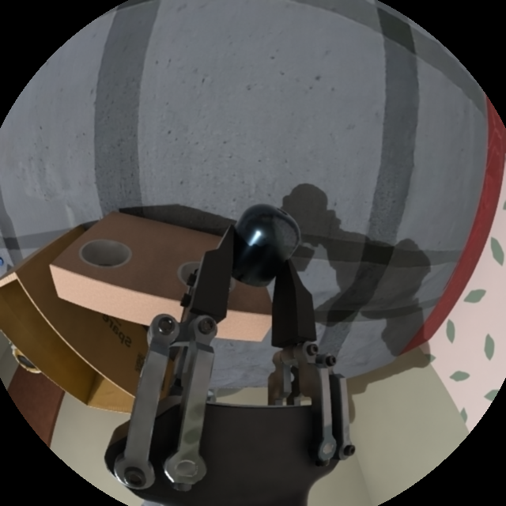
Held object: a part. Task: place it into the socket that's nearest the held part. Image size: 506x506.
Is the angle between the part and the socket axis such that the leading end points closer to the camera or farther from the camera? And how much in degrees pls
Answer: 2° farther

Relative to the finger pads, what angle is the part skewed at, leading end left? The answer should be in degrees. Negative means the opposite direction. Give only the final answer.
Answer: -1

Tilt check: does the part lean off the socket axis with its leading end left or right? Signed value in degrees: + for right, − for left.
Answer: -10

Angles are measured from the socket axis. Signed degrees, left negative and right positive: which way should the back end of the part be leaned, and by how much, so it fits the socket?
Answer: -10°

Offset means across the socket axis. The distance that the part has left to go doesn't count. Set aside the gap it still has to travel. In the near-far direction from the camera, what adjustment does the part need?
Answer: Move it farther from the camera.

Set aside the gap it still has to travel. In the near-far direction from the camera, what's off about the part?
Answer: It's too near the camera.

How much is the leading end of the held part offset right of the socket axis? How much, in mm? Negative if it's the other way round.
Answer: 22.2

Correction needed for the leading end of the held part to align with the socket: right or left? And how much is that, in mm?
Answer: 22.2 mm left

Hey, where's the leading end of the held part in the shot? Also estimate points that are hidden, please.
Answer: (245, 267)

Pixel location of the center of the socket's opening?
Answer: (206, 276)

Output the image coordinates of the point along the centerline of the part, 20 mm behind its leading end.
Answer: (261, 242)

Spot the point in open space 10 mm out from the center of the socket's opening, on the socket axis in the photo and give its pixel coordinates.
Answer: (210, 265)

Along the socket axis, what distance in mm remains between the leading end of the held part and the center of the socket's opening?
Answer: 21.7 mm

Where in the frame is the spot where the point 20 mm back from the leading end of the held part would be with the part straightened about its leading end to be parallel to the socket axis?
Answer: (256, 239)
